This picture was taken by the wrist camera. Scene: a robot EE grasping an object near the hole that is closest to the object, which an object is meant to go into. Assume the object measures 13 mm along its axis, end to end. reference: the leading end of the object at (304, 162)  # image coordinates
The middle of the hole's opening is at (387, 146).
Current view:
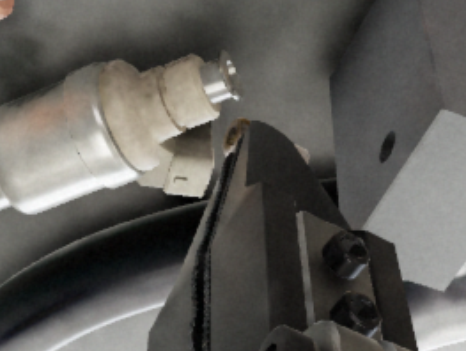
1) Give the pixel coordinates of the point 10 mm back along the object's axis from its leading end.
(250, 143)
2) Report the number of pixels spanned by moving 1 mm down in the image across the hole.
6.0
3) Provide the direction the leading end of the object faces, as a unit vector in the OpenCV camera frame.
[0.84, 0.36, 0.40]
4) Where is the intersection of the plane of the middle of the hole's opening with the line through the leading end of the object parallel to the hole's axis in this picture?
(387, 190)
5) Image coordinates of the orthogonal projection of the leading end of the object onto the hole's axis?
(308, 118)
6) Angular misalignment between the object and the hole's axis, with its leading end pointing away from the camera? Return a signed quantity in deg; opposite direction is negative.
10
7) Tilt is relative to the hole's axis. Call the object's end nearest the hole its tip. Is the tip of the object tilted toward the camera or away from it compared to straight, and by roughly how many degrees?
Away from the camera, 10°
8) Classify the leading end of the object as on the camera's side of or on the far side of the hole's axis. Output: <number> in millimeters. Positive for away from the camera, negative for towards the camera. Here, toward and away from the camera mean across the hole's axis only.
-6
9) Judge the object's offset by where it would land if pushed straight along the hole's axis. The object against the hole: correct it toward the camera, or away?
away
